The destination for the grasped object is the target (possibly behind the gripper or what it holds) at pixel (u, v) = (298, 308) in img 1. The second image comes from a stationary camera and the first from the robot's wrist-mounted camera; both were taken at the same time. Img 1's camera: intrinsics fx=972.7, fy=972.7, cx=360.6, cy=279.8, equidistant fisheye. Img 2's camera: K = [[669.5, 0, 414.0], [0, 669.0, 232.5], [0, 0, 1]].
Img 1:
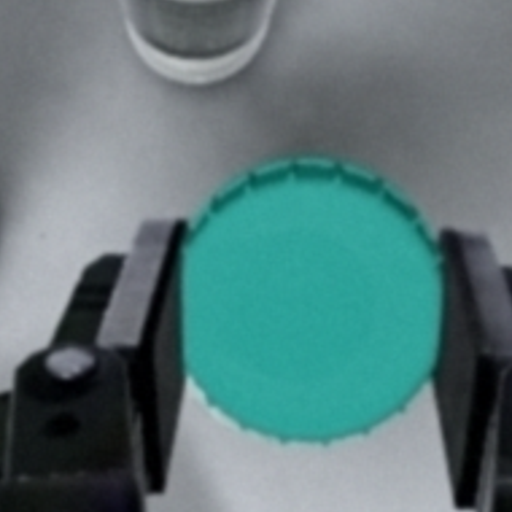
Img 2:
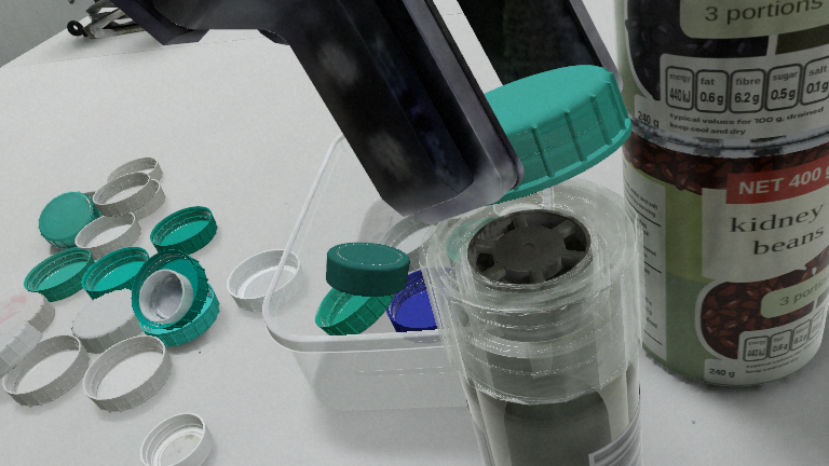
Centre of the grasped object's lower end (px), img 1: (309, 294)
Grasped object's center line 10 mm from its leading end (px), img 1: (309, 315)
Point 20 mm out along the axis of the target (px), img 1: (312, 311)
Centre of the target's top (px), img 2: (526, 234)
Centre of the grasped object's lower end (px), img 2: (526, 159)
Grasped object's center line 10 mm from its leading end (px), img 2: (508, 111)
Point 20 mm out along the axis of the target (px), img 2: (513, 154)
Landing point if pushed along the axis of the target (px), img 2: (537, 235)
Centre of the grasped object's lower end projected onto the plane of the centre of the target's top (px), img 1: (296, 294)

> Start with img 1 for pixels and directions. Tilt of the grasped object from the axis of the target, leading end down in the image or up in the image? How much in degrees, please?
16° up

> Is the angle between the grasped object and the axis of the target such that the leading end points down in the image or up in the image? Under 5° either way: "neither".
Up

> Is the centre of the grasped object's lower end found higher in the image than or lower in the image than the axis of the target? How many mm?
2 mm higher

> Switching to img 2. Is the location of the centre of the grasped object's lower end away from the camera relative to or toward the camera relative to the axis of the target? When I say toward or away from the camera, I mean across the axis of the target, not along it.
Toward

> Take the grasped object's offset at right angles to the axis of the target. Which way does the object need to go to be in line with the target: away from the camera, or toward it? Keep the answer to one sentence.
It needs to go away from the camera.

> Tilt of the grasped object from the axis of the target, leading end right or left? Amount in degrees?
11° right

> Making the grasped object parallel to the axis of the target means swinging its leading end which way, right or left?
Left
